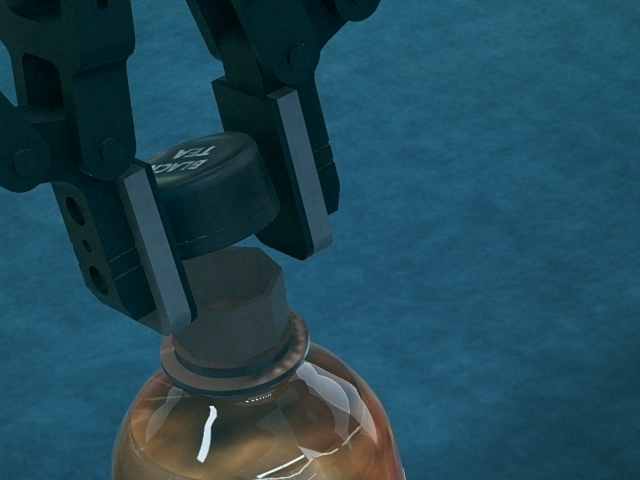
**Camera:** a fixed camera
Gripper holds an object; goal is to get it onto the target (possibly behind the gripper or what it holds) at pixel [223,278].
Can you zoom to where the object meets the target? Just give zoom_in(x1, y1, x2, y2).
zoom_in(80, 90, 360, 370)
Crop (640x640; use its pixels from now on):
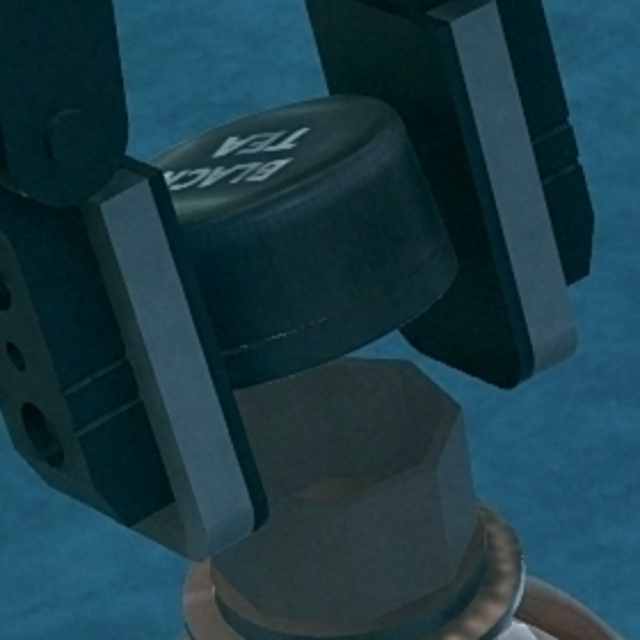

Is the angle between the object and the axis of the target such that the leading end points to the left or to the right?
right

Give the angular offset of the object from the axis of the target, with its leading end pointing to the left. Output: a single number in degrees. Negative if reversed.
-11

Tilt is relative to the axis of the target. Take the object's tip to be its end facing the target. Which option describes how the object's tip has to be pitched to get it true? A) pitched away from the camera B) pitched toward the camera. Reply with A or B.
A

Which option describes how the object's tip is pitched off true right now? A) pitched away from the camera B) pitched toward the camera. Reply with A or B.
B

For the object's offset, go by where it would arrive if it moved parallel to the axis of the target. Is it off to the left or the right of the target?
left

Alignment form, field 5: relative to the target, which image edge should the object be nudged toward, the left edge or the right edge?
Right edge
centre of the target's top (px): (327, 430)
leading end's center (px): (302, 320)
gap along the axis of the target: 13 mm
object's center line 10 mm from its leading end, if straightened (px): (287, 229)
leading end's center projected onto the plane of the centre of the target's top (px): (321, 432)
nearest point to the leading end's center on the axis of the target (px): (309, 318)
